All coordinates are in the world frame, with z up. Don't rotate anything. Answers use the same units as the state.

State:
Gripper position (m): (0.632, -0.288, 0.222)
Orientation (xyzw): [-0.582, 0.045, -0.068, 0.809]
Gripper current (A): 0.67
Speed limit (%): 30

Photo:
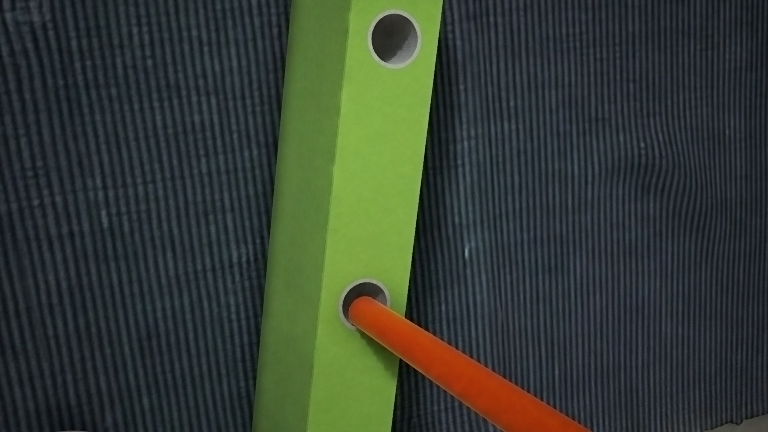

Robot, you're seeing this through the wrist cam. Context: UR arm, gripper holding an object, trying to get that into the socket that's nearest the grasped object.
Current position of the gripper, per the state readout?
(0.632, -0.288, 0.222)
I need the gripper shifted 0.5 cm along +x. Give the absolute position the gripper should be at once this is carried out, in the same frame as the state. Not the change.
(0.637, -0.288, 0.222)
